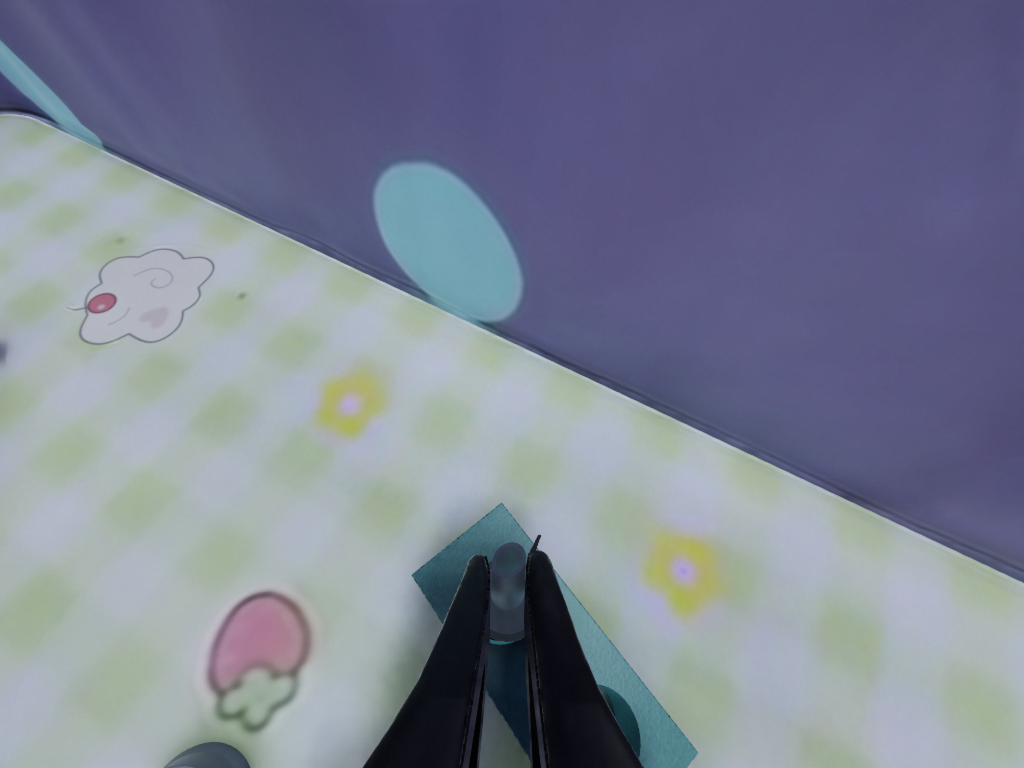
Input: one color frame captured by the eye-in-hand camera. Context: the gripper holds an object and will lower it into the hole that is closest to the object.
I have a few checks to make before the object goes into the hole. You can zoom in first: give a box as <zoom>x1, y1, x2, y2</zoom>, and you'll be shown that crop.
<zoom>450, 520, 600, 670</zoom>
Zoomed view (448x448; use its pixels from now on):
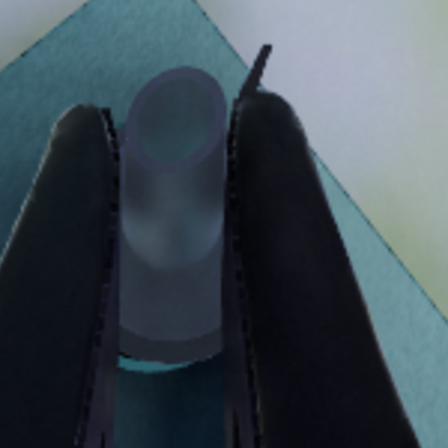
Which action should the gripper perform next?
Tilt the object's upper end 5° toward the bottom of the picture, pivoting on its leading end. Move the object 1.7 mm left. Then push it straight in.
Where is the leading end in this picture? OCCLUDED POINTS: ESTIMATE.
(171, 233)
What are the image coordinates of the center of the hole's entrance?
(151, 239)
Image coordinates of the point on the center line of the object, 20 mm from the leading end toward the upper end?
(172, 194)
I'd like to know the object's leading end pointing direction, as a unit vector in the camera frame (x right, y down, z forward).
[-0.01, 0.57, 0.82]
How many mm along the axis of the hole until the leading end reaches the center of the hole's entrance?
Can't tell exactly from nearly end-on: probably 5 to 21 mm. A side view would help.
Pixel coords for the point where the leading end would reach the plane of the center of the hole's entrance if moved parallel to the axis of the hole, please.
(168, 242)
